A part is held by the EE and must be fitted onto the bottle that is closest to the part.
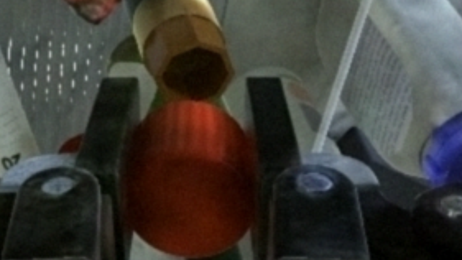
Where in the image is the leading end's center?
(190, 151)
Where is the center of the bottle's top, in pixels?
(194, 76)
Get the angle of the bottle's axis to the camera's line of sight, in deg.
38°
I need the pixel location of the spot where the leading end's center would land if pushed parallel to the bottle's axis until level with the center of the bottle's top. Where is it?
(164, 70)
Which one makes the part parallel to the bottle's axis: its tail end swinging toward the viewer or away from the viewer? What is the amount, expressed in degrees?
away, 13°
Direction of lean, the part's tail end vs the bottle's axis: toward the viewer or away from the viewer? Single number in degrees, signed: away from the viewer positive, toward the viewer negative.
-13
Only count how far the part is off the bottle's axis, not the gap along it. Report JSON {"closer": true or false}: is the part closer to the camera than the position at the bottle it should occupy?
{"closer": true}
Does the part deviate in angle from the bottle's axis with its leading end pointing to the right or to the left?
right
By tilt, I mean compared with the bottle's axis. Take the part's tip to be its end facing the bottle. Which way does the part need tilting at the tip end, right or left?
Left
